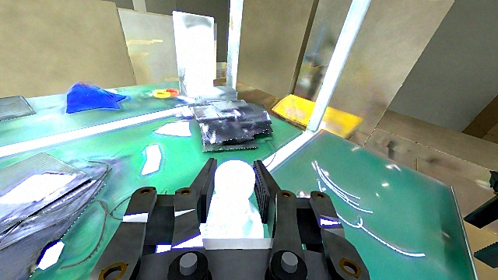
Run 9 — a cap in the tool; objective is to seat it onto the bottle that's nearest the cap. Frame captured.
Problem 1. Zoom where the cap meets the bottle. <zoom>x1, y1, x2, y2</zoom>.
<zoom>180, 130, 280, 230</zoom>
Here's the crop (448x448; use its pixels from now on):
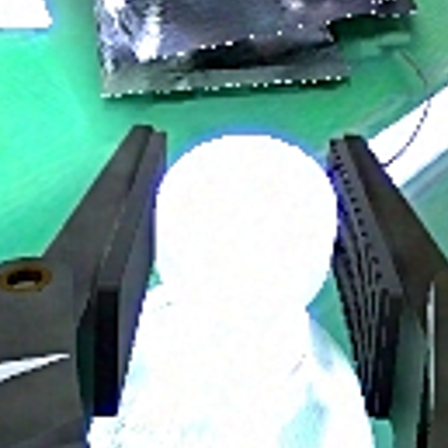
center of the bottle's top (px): [244, 325]
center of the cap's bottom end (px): [243, 247]
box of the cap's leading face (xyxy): [155, 175, 329, 332]
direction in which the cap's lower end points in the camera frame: [-0.11, 0.70, 0.70]
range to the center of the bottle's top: 17.9 cm
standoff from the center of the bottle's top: 25.7 mm
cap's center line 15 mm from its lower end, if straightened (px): [250, 196]
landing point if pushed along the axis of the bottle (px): [234, 323]

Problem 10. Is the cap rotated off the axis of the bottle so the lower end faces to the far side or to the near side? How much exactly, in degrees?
far side, 10.6°
